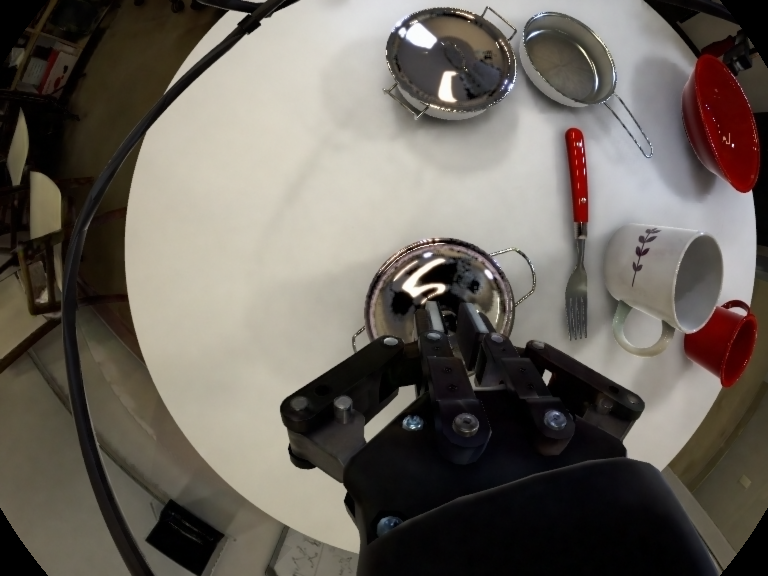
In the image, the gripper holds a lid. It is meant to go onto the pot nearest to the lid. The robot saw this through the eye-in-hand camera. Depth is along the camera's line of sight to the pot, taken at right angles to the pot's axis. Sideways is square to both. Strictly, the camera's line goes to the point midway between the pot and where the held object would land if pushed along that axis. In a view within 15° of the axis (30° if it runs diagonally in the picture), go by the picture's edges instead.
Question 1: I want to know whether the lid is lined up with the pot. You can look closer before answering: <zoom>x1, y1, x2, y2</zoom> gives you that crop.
<zoom>350, 160, 660, 470</zoom>
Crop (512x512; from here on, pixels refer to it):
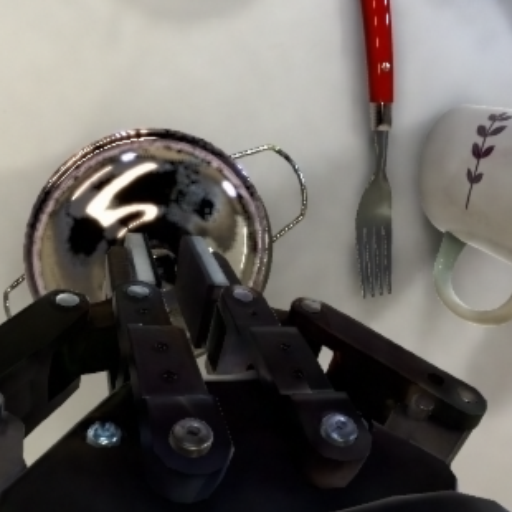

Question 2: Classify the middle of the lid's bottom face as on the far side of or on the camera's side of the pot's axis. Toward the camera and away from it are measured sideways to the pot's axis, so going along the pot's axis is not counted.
camera's side
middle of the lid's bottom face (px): (149, 255)
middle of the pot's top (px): (156, 261)
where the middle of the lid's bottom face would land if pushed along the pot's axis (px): (148, 252)
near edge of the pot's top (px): (109, 146)

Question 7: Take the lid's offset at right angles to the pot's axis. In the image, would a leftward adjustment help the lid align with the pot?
No

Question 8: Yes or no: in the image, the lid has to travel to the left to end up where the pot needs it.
No
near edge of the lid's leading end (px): (102, 138)
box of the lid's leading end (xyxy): [23, 128, 267, 364]

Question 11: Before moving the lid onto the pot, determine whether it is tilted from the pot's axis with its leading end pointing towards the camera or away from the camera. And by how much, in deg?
towards, 1.6°

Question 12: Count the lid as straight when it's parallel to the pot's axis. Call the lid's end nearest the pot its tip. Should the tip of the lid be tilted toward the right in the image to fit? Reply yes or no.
yes

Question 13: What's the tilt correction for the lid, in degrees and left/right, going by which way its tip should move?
1.8° right
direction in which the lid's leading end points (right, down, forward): [0.02, -0.24, 0.97]
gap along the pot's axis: 4 mm
